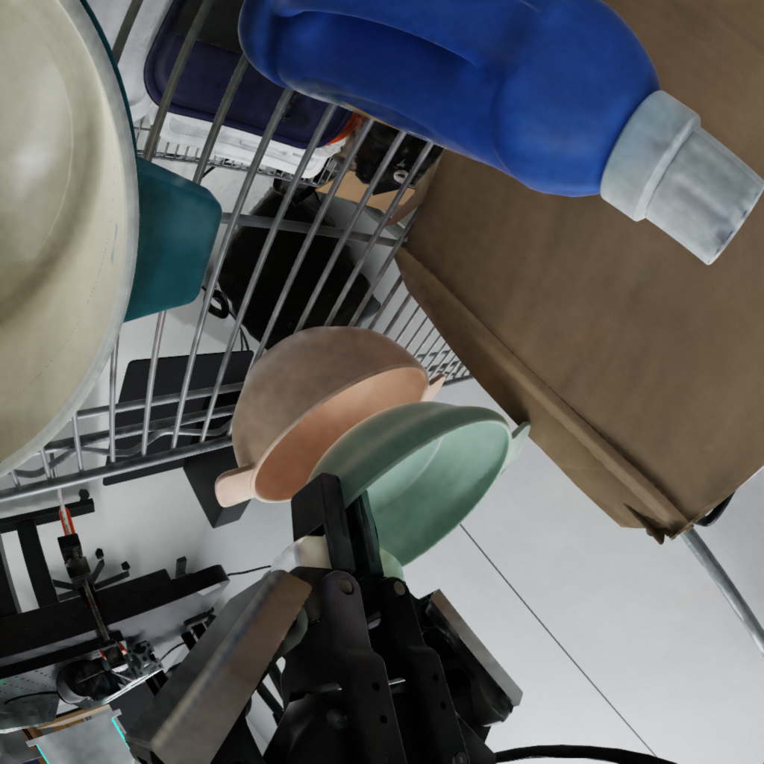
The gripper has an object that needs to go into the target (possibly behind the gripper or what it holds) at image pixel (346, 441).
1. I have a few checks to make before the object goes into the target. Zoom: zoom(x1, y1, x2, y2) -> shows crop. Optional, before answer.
zoom(180, 290, 500, 610)
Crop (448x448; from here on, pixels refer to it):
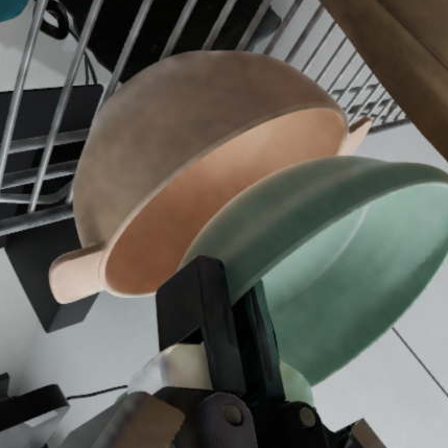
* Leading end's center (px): [272, 242]
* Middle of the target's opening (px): [233, 211]
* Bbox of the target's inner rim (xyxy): [105, 110, 345, 294]
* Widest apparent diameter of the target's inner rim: 287 px
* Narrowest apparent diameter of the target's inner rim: 98 px
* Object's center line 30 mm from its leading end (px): [320, 301]
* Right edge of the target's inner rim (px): [346, 127]
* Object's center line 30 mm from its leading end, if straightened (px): [322, 307]
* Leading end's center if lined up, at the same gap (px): [266, 256]
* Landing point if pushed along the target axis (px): [237, 195]
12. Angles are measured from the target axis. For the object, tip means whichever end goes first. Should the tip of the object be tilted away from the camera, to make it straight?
No
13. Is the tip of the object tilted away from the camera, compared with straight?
Yes
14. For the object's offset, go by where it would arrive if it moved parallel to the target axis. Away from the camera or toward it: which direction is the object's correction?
Away from the camera.
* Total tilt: 16 degrees
